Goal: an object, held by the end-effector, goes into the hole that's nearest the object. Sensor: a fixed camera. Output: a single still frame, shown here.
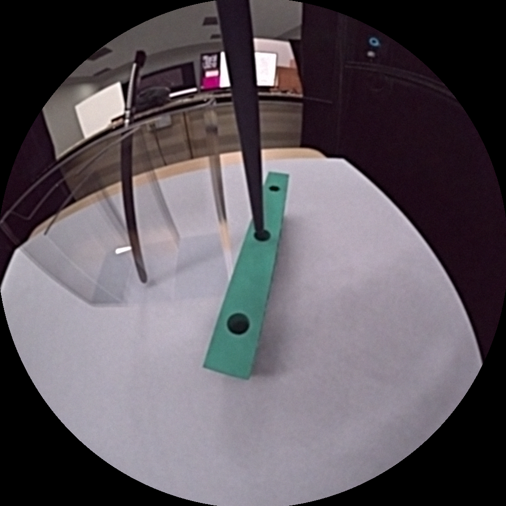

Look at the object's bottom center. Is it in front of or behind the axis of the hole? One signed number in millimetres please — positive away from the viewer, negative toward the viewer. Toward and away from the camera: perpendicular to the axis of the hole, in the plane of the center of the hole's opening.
-2

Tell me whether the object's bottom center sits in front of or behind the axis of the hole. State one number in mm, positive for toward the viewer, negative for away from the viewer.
+2

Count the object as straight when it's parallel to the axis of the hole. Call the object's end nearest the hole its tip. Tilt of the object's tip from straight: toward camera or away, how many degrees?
Away, 5°

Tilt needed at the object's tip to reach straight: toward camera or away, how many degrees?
Toward, 5°

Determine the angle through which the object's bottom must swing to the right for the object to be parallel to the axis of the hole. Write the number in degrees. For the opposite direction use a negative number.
-4

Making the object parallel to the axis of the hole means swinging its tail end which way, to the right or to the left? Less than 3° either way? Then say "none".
right

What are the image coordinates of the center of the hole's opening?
[262, 235]

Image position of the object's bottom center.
[259, 231]

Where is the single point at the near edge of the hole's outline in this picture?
[262, 241]

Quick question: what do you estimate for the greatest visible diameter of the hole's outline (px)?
17

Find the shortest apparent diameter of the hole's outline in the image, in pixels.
13

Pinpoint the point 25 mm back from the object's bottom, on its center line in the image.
[254, 183]

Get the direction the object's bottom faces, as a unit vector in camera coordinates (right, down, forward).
[0.09, 0.54, 0.84]

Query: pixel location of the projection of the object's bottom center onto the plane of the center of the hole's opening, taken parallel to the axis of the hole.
[259, 238]

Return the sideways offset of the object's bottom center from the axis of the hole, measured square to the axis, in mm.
3
